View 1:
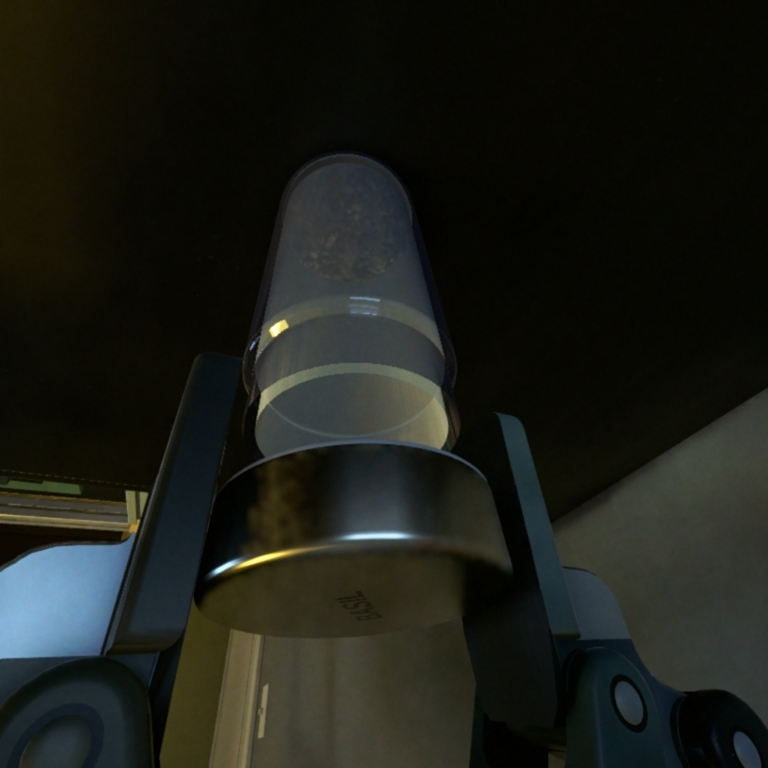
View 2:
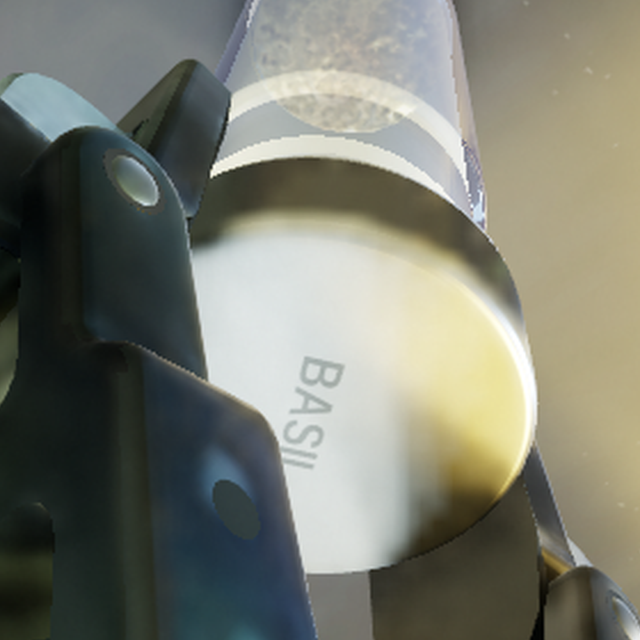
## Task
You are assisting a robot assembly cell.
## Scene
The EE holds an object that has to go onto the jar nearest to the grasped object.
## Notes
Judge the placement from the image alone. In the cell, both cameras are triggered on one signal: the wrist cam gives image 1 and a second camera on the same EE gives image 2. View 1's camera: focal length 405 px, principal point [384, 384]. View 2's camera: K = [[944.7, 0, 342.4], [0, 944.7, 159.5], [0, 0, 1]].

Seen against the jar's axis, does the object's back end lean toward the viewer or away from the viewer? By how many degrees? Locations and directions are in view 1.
away, 1°
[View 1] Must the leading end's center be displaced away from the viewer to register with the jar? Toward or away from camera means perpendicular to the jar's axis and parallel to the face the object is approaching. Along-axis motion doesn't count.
no
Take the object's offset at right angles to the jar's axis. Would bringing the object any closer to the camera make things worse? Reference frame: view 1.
No
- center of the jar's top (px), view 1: [352, 390]
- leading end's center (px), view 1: [356, 514]
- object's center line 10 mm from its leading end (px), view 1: [358, 578]
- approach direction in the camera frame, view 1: [-0.07, -0.73, 0.67]
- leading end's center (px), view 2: [317, 333]
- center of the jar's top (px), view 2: [325, 226]
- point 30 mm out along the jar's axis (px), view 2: [306, 374]
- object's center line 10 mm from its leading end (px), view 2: [310, 395]
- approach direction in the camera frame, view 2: [0.05, -0.47, 0.88]
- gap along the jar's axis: 25.6 mm
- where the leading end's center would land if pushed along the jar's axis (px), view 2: [332, 214]
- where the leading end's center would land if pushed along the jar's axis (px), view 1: [353, 397]
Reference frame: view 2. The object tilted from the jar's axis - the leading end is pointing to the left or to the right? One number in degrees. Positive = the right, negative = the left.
0
